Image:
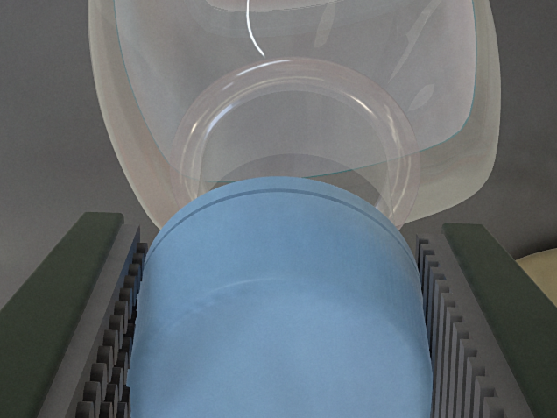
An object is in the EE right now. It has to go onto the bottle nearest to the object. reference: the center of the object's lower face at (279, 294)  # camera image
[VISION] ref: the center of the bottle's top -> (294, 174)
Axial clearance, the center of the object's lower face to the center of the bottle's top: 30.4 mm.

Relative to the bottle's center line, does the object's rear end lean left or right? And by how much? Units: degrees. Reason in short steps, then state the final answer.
Leading end at (279, 294)
10 mm back along its center line: (279, 350)
If it were straight, that would be at (277, 349)
The difference has a component of 1.2 px right
At about 9.51 px/mm, that's 1.2 / 9.51 = 0.1 mm
Its rear end leans asin(0.1 / 10) = 1° that way, so its leading end points left
So: Right, 1°
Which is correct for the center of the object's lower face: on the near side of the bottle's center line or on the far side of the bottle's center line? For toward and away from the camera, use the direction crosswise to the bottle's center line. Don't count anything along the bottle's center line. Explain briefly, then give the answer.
Leading end at (279, 294), bottle at (294, 174)
Gap along the axis ≈ 30.4 mm
Pushed straight on, it lands at (282, 163)
Its miss has a component of 11.0 px to the near side
Scale that way ≈ 6.53 px/mm
Offset = 11.0 / 6.53 = 1.7 mm
So: Near side
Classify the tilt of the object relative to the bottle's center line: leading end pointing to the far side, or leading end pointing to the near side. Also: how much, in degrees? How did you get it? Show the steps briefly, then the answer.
If it were straight, the object would be seen about 35° from end-on
It's seen about 36° from end-on
Its rear end leans 36 - 35 = 1° to the far side, so its leading end points to the near side
So: Near side, 1°
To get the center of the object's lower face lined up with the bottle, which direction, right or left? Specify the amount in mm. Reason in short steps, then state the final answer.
Leading end at (279, 294), bottle at (294, 174)
Gap along the axis ≈ 30.4 mm
Pushed straight on, it lands at (282, 163)
Its miss has a component of 11.7 px left
Scale that way ≈ 7.5 px/mm
Offset = 11.7 / 7.5 = 1.6 mm
So: Right, 1.6 mm
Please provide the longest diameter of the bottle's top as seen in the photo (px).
251 px
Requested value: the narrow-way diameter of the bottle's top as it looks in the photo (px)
218 px
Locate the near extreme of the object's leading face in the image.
(280, 173)
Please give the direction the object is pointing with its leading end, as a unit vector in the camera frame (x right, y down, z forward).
[0.07, -0.47, 0.88]
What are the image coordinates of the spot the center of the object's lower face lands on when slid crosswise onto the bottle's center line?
(293, 307)
